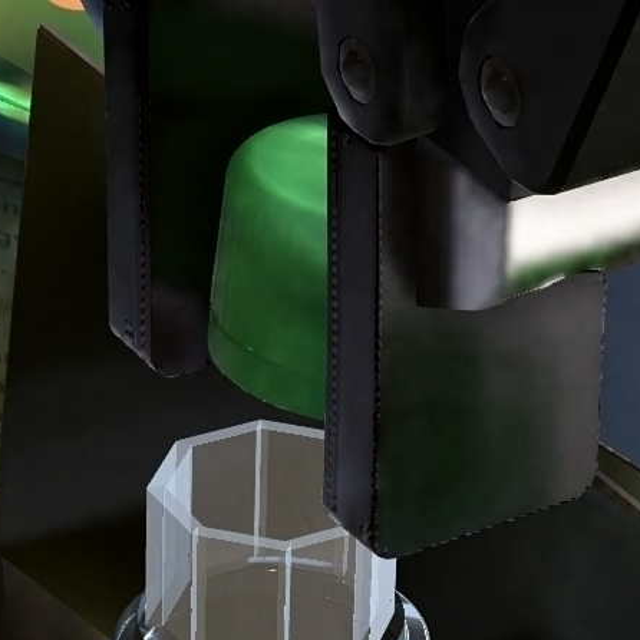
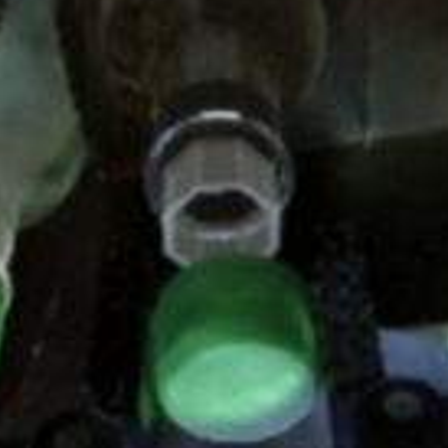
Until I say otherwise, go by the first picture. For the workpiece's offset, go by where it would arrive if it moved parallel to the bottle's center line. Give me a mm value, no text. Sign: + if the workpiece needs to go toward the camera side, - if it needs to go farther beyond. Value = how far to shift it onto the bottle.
6.0
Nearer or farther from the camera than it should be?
farther
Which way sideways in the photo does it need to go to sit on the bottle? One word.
left
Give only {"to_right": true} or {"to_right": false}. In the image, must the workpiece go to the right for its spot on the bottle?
{"to_right": false}
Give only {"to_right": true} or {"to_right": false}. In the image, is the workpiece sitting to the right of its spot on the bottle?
{"to_right": true}
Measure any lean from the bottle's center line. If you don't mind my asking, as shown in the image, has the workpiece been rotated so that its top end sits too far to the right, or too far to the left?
Its top end sits 5° too far to the right.
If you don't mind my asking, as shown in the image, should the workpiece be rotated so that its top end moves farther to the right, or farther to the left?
Its top end should move 5° farther to the left.
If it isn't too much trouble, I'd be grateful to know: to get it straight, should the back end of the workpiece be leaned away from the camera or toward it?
Toward
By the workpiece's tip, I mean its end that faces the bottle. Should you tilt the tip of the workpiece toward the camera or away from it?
away
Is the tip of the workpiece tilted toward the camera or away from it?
toward
